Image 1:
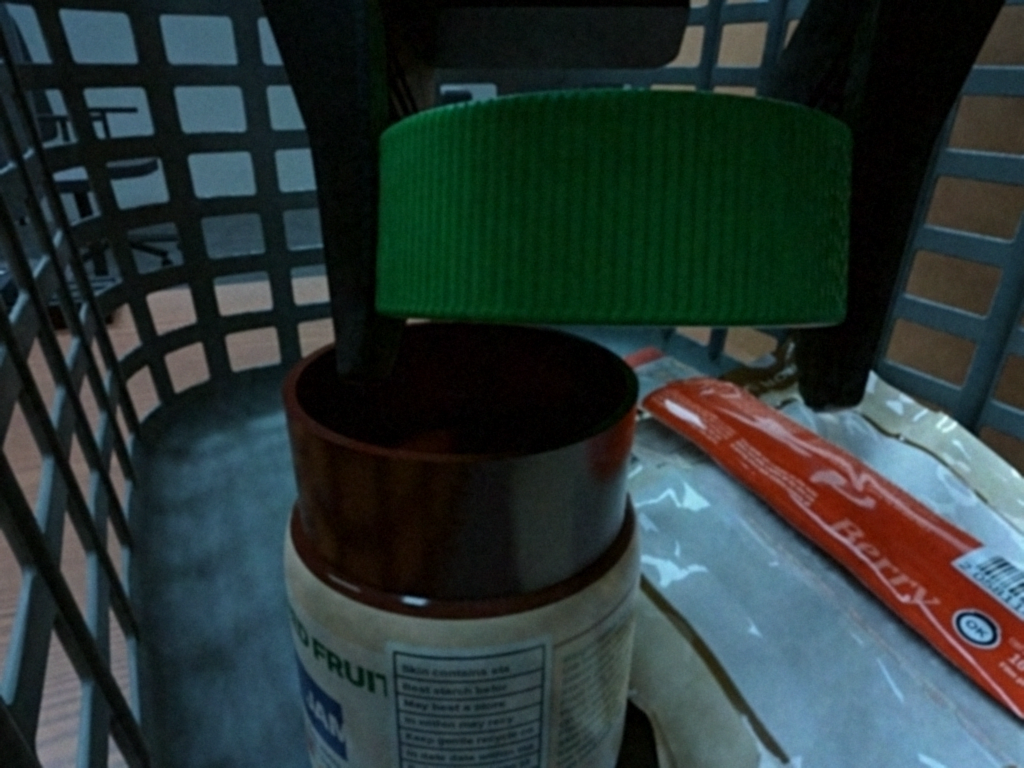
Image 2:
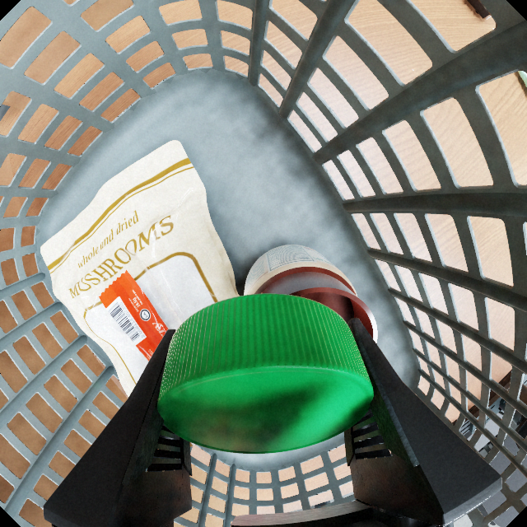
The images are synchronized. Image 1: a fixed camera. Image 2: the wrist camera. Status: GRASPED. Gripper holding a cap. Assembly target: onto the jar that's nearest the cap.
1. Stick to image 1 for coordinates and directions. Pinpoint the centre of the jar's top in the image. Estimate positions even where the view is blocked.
(463, 372)

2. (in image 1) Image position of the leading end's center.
(600, 316)

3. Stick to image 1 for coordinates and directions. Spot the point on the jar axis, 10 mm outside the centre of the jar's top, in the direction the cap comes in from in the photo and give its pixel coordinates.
(462, 316)

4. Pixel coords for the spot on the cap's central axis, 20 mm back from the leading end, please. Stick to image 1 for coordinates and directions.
(604, 181)

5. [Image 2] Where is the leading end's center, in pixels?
(262, 365)

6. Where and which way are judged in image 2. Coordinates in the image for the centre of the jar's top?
(314, 352)

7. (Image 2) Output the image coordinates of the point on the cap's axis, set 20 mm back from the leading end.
(266, 414)

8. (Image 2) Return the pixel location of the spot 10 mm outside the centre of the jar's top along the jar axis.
(319, 366)

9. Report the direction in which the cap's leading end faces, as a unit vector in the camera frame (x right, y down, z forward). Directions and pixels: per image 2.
[-0.06, -0.50, 0.86]

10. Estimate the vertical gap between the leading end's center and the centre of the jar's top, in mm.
12.3 mm

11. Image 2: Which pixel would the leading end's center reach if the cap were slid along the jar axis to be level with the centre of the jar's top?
(261, 347)

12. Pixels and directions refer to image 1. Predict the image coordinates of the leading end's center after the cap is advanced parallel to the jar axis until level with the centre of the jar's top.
(596, 389)

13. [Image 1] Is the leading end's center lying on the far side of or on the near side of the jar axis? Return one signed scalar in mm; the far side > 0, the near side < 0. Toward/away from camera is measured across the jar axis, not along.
-5.7

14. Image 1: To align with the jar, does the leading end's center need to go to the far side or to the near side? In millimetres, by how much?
Far side, 5.7 mm

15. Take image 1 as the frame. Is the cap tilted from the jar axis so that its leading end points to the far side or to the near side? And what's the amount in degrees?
Near side, 16.8 degrees

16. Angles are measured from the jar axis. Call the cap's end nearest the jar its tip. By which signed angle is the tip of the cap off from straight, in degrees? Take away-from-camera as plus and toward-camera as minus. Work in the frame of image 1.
-16.8°
